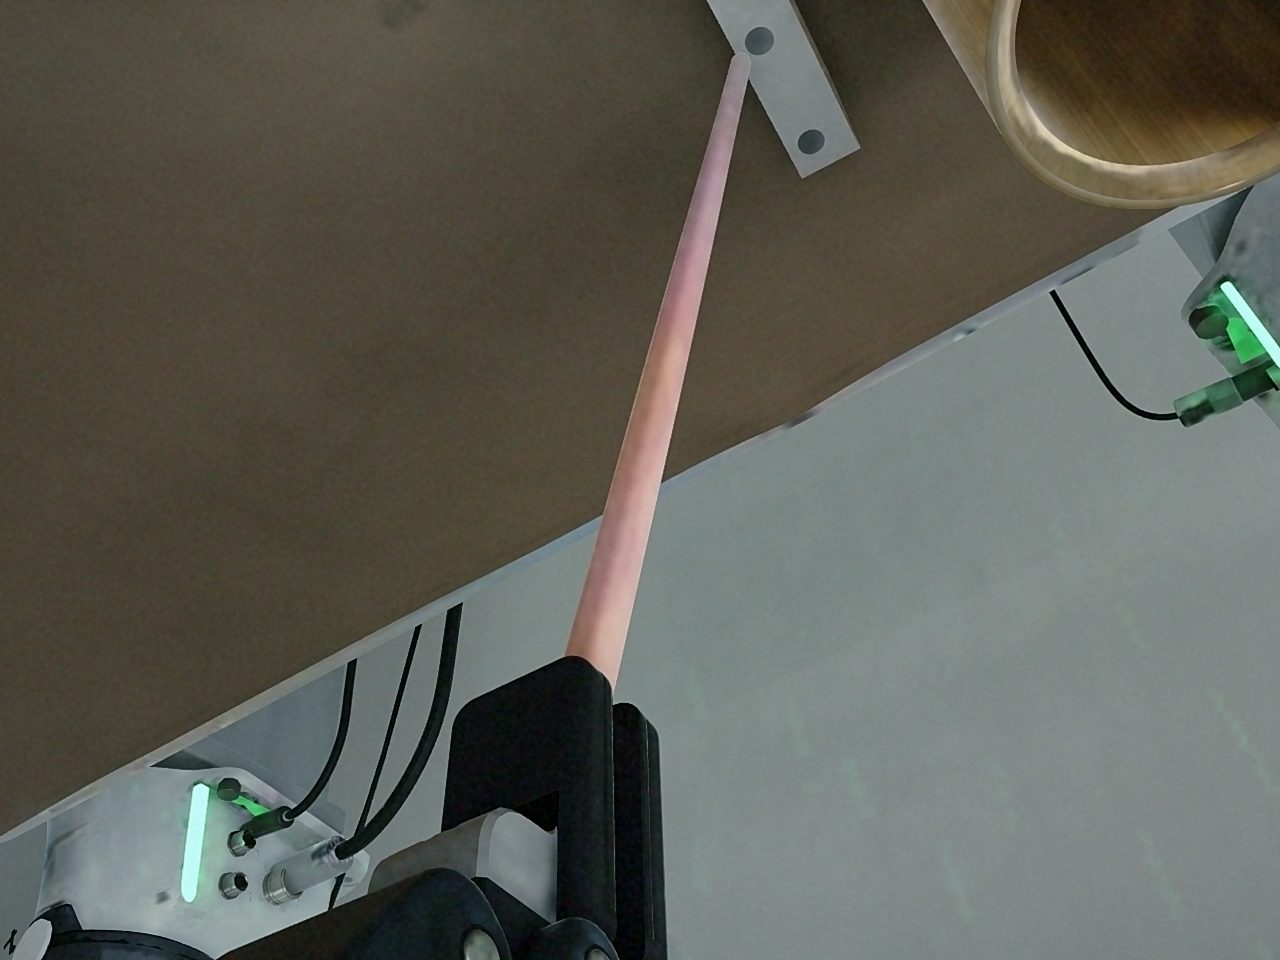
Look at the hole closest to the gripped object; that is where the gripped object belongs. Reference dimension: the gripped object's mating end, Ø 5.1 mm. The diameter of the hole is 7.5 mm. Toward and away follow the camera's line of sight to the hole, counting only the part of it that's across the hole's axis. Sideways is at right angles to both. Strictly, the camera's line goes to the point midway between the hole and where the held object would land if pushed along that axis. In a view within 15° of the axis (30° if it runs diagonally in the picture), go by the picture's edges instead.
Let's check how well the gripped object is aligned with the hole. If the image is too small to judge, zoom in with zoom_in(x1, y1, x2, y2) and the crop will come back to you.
zoom_in(660, 0, 820, 160)
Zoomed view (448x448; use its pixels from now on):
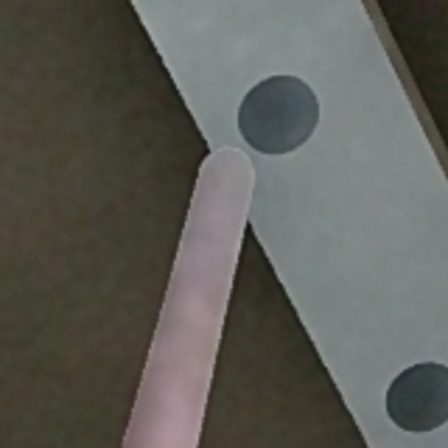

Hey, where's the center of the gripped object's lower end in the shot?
(229, 165)

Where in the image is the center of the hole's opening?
(278, 115)

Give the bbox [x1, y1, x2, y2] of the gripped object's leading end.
[203, 140, 256, 190]

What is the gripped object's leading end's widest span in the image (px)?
53 px

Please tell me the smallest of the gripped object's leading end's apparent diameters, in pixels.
50 px

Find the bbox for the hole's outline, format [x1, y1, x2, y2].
[237, 74, 319, 155]

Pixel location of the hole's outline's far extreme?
(290, 152)

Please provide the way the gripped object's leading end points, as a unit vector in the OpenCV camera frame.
[0.18, -0.71, 0.68]

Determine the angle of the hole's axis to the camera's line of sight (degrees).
25.8 degrees

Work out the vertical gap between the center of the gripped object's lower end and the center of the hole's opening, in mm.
20 mm

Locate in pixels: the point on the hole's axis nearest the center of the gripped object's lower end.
(311, 213)

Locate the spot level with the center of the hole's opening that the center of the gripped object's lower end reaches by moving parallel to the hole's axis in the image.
(200, 68)

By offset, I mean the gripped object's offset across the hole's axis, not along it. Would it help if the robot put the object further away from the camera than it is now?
Yes

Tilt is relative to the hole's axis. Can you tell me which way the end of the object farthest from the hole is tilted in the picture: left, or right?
Left

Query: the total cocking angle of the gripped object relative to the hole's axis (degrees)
14.4 degrees
